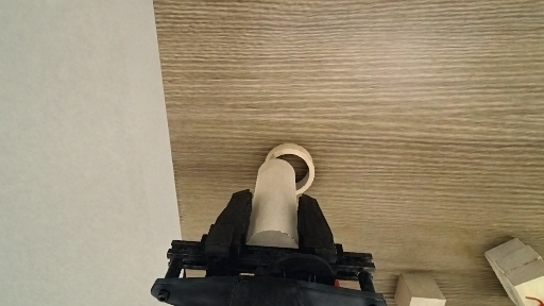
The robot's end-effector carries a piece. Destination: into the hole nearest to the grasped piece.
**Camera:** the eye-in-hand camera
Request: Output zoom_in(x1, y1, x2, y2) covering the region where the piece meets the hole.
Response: zoom_in(190, 140, 330, 280)
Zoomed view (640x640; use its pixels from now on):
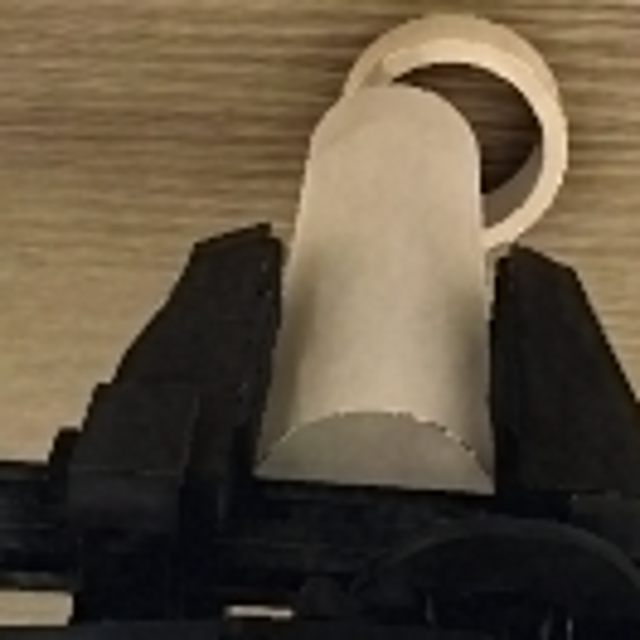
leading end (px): (393, 161)
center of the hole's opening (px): (450, 150)
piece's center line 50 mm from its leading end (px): (383, 321)
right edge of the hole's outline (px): (545, 155)
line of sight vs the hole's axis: 23°
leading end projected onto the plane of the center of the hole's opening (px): (395, 148)

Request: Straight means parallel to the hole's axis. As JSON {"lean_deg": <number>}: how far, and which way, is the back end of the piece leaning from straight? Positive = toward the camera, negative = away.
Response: {"lean_deg": -3}

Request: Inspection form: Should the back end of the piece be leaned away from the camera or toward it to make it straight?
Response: The back end should be leaned 3° toward the camera.

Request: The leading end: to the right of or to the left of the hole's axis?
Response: left

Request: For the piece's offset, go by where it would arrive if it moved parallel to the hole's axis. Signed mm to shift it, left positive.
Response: -9.7 mm
